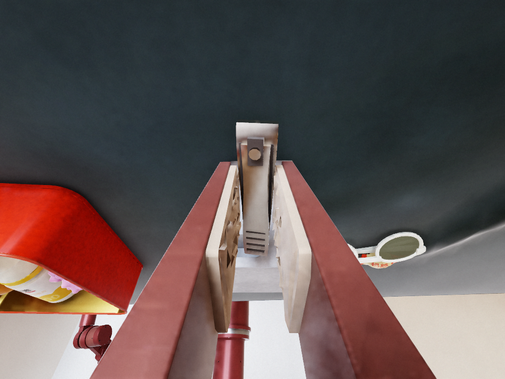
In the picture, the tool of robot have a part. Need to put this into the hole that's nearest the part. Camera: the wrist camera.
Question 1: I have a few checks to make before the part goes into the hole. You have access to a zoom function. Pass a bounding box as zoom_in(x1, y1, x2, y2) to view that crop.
zoom_in(210, 190, 360, 340)
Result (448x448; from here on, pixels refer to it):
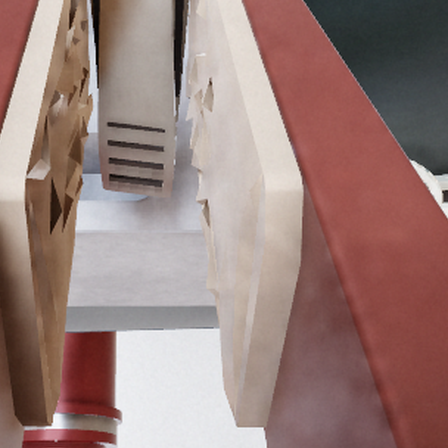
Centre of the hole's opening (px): [103, 165]
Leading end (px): [139, 181]
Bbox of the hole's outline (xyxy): [54, 132, 150, 201]
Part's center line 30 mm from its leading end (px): [139, 14]
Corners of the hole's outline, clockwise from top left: [59, 132], [149, 132], [150, 200], [54, 201]
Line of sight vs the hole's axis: 26°
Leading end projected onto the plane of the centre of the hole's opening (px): [139, 211]
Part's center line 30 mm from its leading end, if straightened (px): [138, 56]

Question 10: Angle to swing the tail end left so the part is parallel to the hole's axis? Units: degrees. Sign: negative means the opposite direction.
1

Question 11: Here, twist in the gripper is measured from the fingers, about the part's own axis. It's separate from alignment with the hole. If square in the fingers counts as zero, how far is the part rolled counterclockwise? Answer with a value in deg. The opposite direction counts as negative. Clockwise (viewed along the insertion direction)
-9

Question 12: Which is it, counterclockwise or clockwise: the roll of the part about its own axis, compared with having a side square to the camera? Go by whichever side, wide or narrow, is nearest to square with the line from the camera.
Clockwise

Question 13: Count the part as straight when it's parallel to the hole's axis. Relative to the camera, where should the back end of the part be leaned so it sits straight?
Toward the camera

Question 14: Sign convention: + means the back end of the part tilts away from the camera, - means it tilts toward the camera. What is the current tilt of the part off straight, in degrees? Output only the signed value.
+12

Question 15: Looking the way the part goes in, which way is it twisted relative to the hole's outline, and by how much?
Clockwise, 8°

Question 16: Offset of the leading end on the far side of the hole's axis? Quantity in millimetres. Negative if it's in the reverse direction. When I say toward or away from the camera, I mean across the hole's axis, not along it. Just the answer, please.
-8

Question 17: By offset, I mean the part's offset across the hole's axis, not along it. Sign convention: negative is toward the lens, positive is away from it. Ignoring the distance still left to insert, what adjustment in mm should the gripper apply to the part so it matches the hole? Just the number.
8
